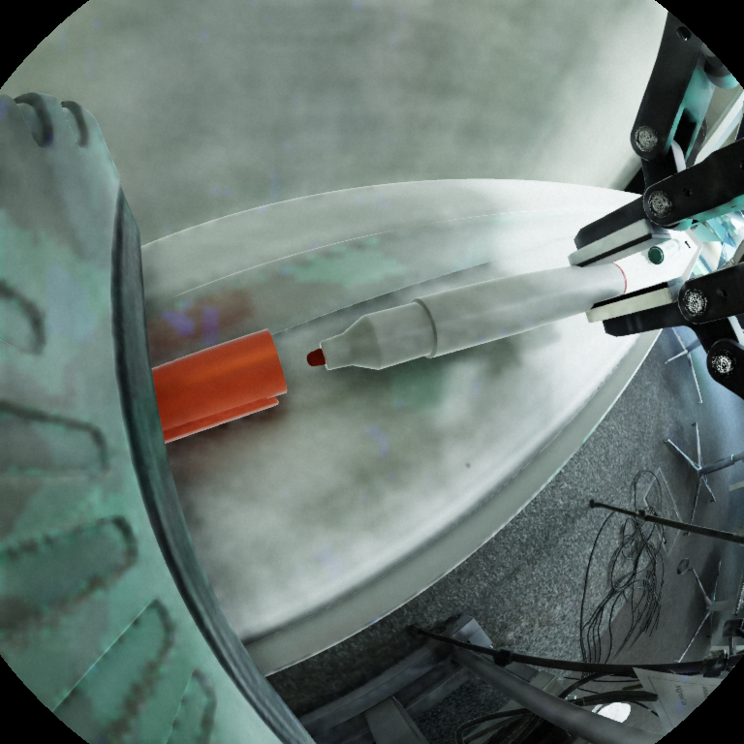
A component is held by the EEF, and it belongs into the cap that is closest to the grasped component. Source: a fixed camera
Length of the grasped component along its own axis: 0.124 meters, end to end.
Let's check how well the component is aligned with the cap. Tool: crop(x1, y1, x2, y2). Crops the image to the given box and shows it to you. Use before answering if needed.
crop(190, 250, 410, 470)
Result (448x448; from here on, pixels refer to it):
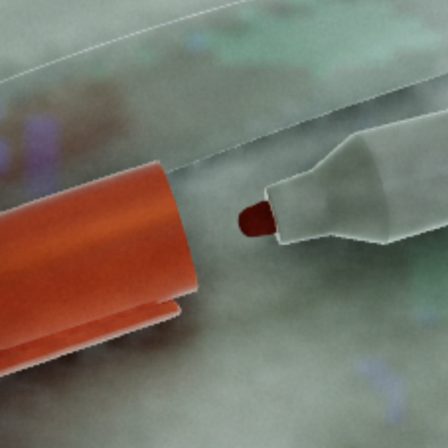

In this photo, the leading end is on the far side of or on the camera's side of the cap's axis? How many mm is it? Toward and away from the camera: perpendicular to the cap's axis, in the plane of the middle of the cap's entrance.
Unclear from this view: somewhere between 5.0 mm to the camera's side and 7.0 mm to the far side. I'd look again from closer, or from another side.

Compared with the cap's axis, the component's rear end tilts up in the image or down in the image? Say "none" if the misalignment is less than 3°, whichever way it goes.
none

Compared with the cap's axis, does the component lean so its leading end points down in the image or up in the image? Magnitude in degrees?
1.1° up

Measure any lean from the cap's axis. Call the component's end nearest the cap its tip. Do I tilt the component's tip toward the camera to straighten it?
Yes.

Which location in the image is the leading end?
[239, 225]

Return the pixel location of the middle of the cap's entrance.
[176, 225]

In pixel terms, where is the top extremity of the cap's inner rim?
[159, 168]

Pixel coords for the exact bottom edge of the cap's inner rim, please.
[194, 282]

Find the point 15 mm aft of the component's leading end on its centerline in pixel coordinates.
[360, 191]

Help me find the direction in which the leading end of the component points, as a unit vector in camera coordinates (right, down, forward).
[-0.93, 0.28, -0.22]

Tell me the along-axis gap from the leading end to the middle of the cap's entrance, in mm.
6.8

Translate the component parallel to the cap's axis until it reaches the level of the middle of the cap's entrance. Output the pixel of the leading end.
[183, 243]

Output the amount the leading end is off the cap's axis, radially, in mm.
3.4
